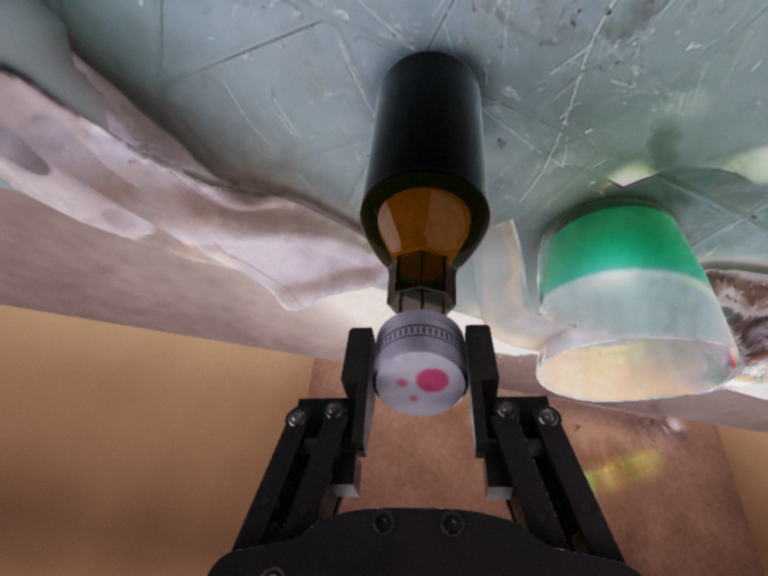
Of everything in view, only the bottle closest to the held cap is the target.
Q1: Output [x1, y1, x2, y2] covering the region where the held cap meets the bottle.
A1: [300, 260, 480, 440]
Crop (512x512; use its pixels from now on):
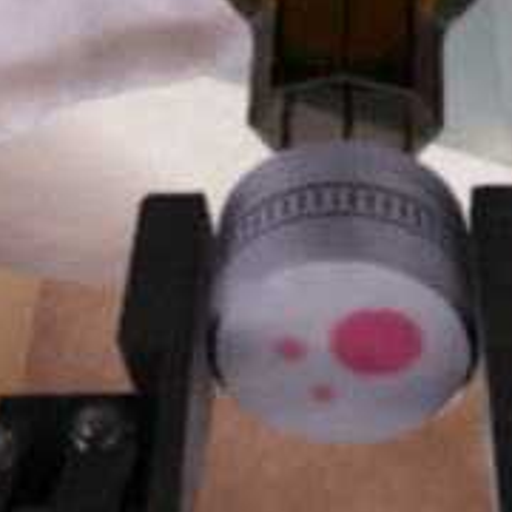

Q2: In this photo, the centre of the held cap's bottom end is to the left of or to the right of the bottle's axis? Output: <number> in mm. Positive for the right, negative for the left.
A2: 0.1

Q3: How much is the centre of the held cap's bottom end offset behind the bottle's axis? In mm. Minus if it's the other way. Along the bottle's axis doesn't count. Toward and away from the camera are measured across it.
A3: 1.6

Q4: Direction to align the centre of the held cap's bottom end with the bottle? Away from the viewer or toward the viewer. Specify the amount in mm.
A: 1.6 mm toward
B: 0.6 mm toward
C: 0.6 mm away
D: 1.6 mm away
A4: A

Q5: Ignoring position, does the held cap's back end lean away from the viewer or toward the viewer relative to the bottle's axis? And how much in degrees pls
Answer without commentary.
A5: Toward, 23.9 degrees
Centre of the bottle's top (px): [344, 127]
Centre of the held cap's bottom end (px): [341, 240]
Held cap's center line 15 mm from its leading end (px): [341, 333]
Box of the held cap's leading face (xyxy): [217, 139, 468, 330]
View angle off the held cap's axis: 40.9 degrees
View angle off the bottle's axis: 59.7 degrees
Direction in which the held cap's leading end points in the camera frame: [0.07, -0.55, 0.83]

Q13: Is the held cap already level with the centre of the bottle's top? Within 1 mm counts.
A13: No
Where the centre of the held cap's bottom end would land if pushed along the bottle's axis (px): [345, 134]
